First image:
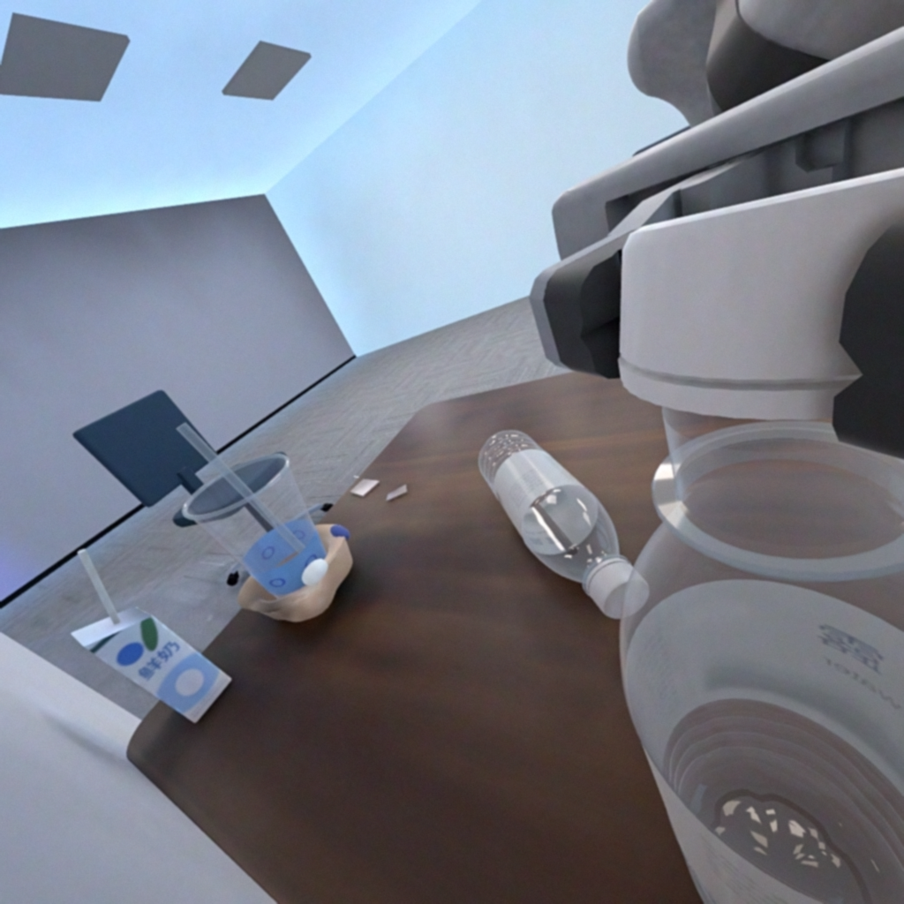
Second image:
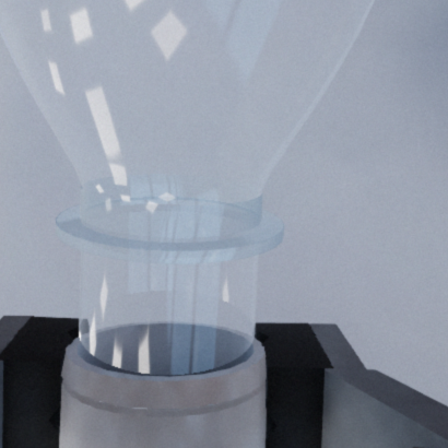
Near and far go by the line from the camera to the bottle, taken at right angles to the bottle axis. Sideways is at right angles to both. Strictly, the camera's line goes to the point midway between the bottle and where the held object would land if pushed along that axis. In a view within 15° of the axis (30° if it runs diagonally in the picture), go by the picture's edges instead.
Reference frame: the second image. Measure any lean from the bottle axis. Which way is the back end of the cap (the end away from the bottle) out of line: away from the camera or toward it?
Toward it
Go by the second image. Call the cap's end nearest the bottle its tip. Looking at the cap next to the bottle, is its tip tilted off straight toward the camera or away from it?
Its tip is tilted off away from the camera.
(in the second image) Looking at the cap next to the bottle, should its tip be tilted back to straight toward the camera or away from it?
Its tip should be tilted back toward the camera.
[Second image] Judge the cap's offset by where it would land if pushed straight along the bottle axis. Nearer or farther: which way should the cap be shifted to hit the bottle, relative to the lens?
Nearer
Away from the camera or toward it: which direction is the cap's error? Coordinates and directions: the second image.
Away from the camera.
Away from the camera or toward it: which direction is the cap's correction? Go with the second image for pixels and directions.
Toward the camera.
